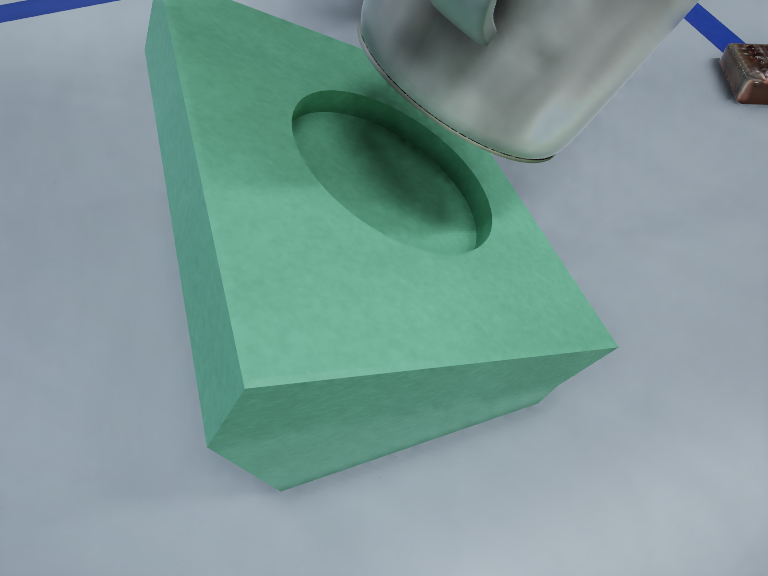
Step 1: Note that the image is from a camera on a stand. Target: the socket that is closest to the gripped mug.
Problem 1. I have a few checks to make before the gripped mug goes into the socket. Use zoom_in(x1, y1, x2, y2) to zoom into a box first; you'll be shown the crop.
zoom_in(280, 0, 740, 460)
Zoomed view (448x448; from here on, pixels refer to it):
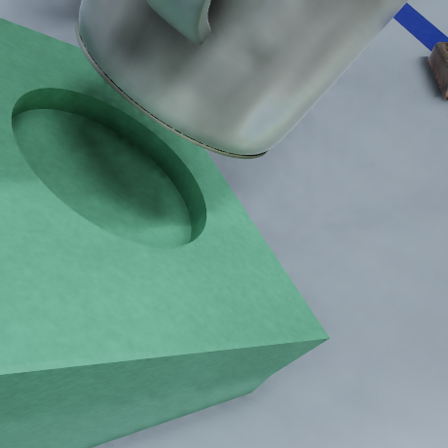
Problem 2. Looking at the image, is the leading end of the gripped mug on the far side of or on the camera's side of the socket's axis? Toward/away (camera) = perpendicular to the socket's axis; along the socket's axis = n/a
Far side
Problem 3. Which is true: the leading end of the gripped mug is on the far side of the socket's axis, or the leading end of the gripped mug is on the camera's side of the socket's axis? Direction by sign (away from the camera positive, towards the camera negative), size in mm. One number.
5.1
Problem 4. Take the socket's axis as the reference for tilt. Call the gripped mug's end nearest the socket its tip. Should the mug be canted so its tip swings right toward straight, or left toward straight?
Left
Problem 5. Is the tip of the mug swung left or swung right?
It's swung right.
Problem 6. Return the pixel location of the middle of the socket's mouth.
(117, 161)
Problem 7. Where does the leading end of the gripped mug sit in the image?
(177, 83)
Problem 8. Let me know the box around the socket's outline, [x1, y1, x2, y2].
[11, 88, 206, 247]
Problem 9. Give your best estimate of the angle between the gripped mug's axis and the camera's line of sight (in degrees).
73
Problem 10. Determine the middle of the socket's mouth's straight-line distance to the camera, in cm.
17.8 cm
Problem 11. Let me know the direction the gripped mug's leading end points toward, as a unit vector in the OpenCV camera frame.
[-0.45, 0.60, 0.66]
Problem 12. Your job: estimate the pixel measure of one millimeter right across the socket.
2.7
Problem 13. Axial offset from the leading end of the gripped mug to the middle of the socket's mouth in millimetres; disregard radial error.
33.7 mm
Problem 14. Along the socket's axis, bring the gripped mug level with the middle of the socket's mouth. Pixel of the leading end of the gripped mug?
(125, 159)
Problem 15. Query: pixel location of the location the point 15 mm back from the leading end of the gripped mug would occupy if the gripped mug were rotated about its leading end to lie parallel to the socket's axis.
(205, 42)
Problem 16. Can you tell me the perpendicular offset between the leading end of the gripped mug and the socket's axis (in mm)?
5.6
